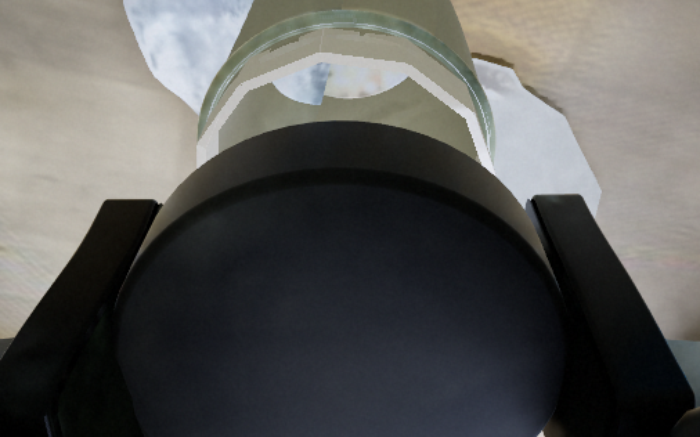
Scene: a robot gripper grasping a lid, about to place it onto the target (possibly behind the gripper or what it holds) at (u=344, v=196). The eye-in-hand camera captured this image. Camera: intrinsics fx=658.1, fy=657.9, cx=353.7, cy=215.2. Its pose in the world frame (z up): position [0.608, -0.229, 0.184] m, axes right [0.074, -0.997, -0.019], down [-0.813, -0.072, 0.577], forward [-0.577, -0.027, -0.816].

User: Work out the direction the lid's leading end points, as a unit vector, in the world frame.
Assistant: [-0.10, 0.01, -0.99]
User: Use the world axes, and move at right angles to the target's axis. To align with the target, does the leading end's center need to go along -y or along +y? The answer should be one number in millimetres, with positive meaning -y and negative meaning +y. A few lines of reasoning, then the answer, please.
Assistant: Move right ≈ -0.7 mm, along [0.02, -1.00, 0.00]
Move farther from the camera ≈ -3.3 mm, along [-1.00, -0.02, 0.00]
y: -0.7 × -1.0 + -3.3 × -0.02 = 0.8 mm
=> -0.8
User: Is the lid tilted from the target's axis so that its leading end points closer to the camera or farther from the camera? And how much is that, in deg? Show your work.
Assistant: If it were straight, the lid would be seen about 43° from end-on
It's seen about 37° from end-on
Its back end leans 43 - 37 = 6° closer to the camera, so its leading end points farther from the camera
=> farther, 6°
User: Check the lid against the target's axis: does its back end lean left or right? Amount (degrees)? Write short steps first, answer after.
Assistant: Leading end at [343, 305]
10 mm back along its center line: [342, 359]
If it were straight, that would be at [341, 365]
The difference has a component of 1.0 px right
At about 8.77 px/mm, that's 1.0 / 8.77 = 0.1 mm
Its back end leans asin(0.1 / 10) = 1° that way, so its leading end points left
=> right, 1°
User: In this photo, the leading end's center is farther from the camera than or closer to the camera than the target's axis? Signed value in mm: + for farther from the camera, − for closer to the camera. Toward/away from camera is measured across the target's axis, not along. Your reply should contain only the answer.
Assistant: 3.3
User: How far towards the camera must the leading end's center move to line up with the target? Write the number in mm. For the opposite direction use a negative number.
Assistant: 3.3
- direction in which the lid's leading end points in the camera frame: [0.00, -0.49, 0.87]
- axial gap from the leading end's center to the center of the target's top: 20.0 mm
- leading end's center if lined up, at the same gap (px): [338, 285]
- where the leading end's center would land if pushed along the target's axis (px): [347, 214]
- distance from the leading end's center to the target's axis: 3.4 mm
